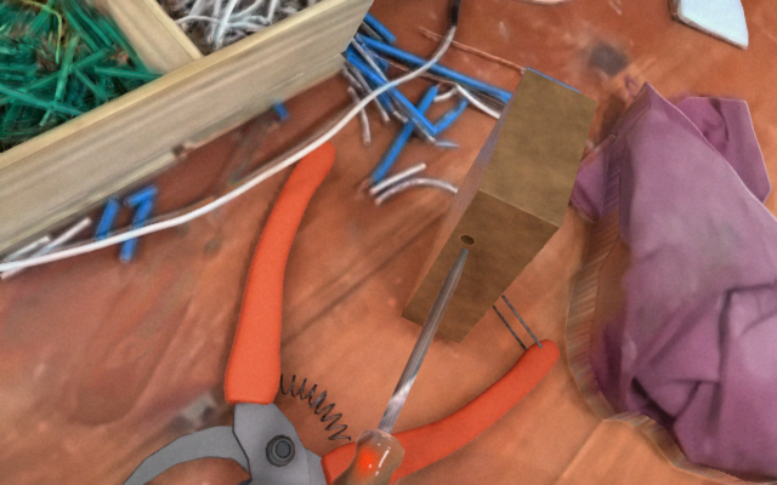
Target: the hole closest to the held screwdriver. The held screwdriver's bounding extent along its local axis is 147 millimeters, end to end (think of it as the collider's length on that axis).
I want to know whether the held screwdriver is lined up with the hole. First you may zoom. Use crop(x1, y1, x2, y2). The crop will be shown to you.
crop(390, 190, 540, 340)
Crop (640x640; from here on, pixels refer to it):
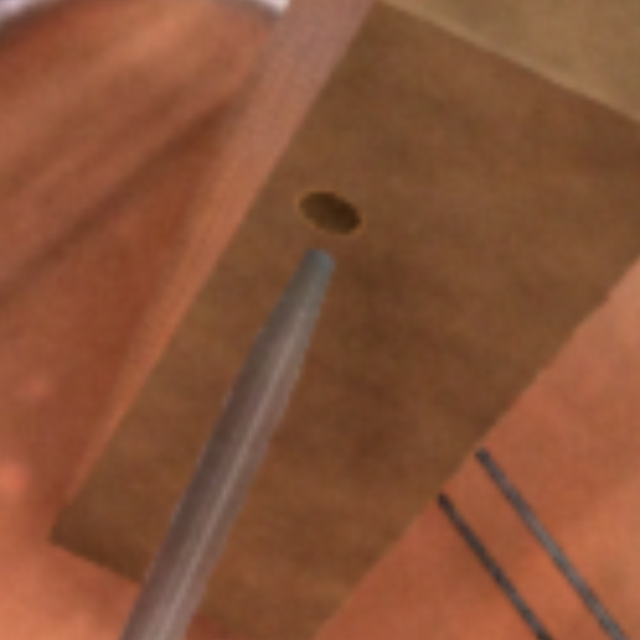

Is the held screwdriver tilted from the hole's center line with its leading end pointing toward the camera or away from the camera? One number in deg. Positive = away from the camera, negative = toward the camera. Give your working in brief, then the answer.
If it were straight, the held screwdriver would be seen about 55° from end-on
It's seen about 65° from end-on
Its tail end leans 65 - 55 = 10° away from the camera, so its leading end points toward the camera
Final answer: -10

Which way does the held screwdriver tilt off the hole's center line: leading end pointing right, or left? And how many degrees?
Right, 2°

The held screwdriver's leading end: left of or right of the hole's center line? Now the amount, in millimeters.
Right, 0.5 mm

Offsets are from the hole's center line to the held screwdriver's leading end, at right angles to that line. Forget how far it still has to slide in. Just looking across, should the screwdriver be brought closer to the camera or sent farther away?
farther away

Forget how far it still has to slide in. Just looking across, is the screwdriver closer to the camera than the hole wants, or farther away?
closer

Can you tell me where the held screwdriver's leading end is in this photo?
(320, 257)

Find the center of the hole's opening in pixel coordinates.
(330, 212)

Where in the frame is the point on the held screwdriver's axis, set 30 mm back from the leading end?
(173, 592)

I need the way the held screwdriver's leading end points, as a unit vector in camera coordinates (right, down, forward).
[0.41, -0.82, 0.39]

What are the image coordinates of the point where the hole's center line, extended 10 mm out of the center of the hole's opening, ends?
(293, 308)

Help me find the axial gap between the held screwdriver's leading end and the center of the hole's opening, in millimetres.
6.9 mm

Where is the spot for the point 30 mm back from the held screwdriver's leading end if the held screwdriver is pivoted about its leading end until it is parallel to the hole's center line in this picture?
(199, 572)

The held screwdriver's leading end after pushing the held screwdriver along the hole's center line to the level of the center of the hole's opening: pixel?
(345, 191)

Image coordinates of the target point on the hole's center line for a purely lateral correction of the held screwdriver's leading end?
(305, 278)
